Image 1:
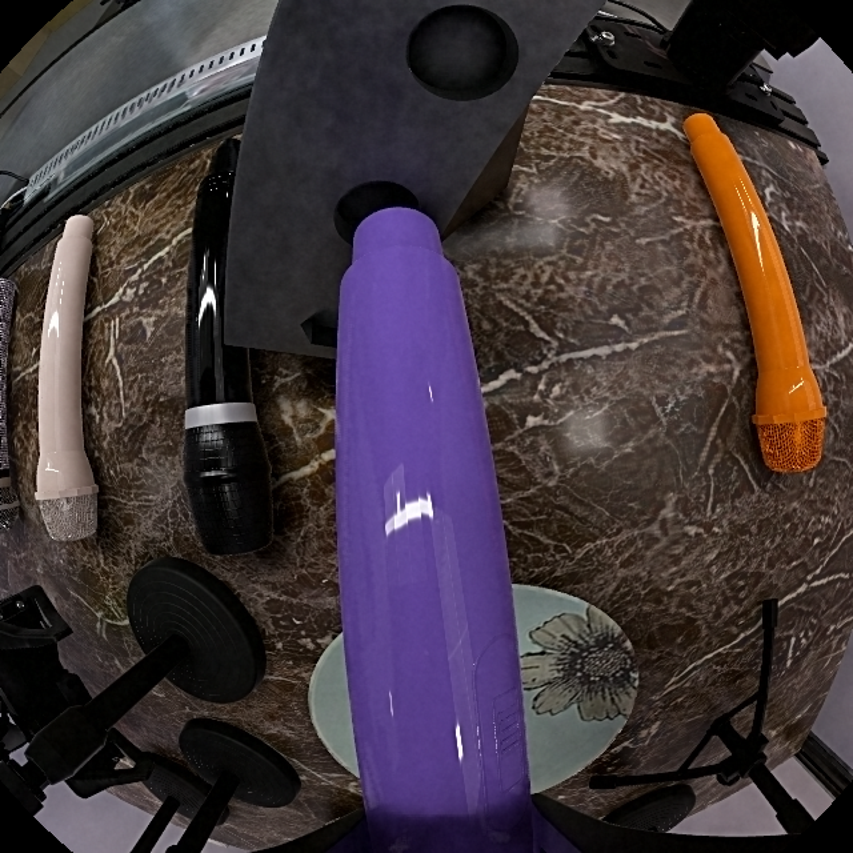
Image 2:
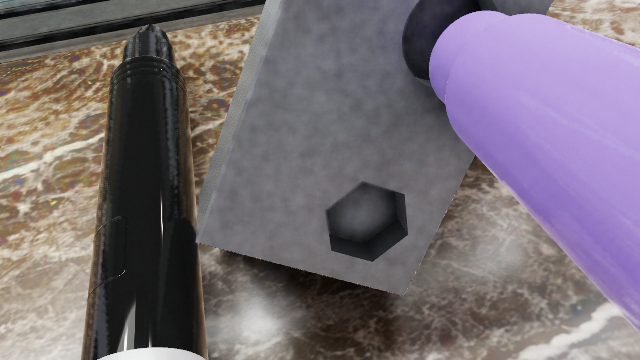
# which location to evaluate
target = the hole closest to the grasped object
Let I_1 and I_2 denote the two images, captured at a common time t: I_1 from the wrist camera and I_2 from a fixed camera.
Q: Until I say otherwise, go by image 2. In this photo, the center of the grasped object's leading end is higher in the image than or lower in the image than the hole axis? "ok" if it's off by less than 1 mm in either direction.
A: lower
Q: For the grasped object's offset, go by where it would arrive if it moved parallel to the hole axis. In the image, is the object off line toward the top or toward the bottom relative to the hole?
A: Toward the bottom
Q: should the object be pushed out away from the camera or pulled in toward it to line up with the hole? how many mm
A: pulled in toward the camera, 6.9 mm
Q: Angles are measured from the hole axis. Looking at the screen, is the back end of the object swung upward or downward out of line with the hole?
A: downward
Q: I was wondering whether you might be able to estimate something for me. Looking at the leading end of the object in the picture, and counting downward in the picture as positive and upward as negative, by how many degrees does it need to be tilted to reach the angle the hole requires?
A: +3.8°
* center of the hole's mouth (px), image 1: (377, 218)
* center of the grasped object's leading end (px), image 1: (396, 238)
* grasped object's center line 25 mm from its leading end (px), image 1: (400, 300)
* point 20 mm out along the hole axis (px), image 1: (379, 259)
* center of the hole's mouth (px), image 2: (452, 38)
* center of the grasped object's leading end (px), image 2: (476, 61)
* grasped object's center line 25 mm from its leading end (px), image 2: (523, 93)
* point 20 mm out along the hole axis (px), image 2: (486, 53)
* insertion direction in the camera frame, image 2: [-0.16, -0.39, 0.91]
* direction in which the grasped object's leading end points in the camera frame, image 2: [-0.15, -0.45, 0.88]
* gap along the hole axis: 0.0040 m
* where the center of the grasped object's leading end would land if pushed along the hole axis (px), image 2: (469, 58)
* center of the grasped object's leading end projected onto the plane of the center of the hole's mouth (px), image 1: (395, 231)
